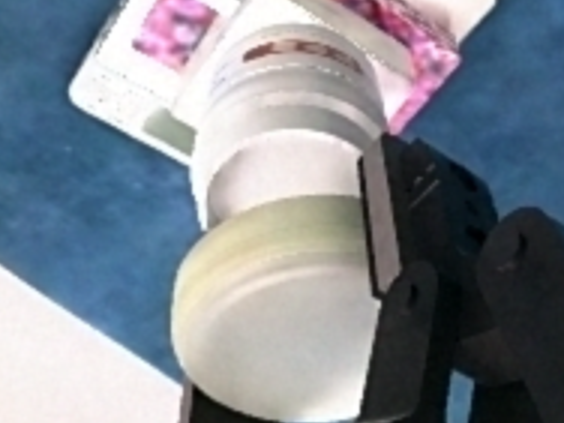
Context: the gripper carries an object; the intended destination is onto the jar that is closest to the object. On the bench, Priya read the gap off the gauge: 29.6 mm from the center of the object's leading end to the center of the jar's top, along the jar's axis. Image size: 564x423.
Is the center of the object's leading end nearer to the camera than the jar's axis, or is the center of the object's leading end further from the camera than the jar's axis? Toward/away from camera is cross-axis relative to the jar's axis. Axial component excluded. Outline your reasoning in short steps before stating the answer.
Leading end at (314, 298), jar at (293, 209)
Gap along the axis ≈ 29.6 mm
Pushed straight on, it lands at (312, 202)
Its miss has a component of 7.2 px nearer to the camera
Scale that way ≈ 3.39 px/mm
Offset = 7.2 / 3.39 = 2.1 mm
Answer: nearer
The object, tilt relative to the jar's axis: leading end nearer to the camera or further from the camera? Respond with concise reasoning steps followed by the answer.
If it were straight, the object would be seen about 47° from end-on
It's seen about 49° from end-on
Its tail end leans 49 - 47 = 2° further from the camera, so its leading end points nearer to the camera
Answer: nearer
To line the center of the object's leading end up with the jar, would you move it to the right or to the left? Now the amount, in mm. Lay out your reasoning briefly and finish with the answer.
Leading end at (314, 298), jar at (293, 209)
Gap along the axis ≈ 29.6 mm
Pushed straight on, it lands at (312, 202)
Its miss has a component of 18.8 px to the right
Scale that way ≈ 4.42 px/mm
Offset = 18.8 / 4.42 = 4.3 mm
Answer: 4.3 mm left
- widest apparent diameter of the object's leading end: 279 px
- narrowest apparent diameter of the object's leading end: 184 px
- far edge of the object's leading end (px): (313, 378)
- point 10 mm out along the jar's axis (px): (293, 239)
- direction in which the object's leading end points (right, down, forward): [-0.06, -0.68, 0.74]
